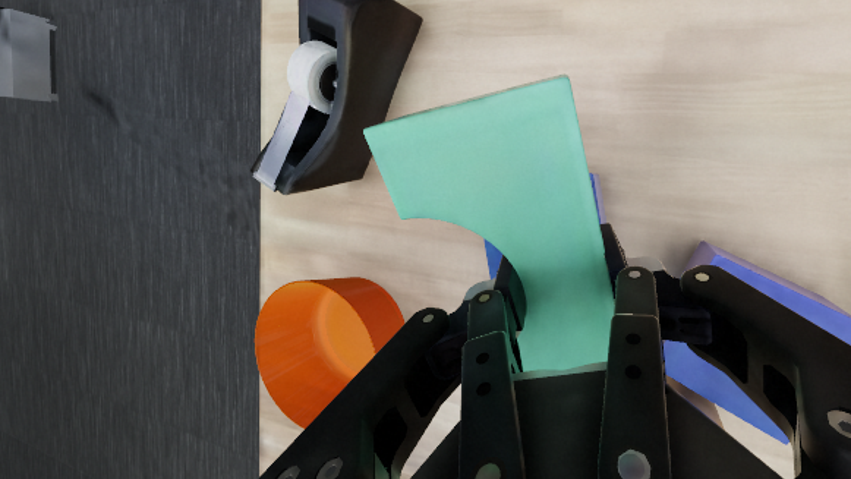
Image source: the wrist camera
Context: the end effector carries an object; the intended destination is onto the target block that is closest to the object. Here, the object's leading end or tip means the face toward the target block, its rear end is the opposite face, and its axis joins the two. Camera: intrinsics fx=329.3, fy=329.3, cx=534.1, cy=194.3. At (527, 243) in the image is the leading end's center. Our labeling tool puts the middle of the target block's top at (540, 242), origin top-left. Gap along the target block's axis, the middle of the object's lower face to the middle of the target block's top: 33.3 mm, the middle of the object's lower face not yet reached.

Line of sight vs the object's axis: 30 degrees
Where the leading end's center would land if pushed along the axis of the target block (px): (543, 231)

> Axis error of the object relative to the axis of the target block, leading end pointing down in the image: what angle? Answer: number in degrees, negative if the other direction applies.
-18

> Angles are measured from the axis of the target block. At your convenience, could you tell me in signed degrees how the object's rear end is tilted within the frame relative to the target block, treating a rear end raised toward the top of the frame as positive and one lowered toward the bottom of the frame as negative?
-18°

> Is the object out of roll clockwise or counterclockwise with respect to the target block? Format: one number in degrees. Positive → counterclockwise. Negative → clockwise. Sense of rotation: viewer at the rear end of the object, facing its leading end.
1

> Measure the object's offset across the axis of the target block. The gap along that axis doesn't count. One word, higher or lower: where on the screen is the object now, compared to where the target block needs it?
higher

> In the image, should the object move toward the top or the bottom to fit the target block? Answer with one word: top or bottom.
bottom

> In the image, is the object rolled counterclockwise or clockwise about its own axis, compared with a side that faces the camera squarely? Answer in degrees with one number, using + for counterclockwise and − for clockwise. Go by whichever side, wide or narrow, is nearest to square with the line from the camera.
24
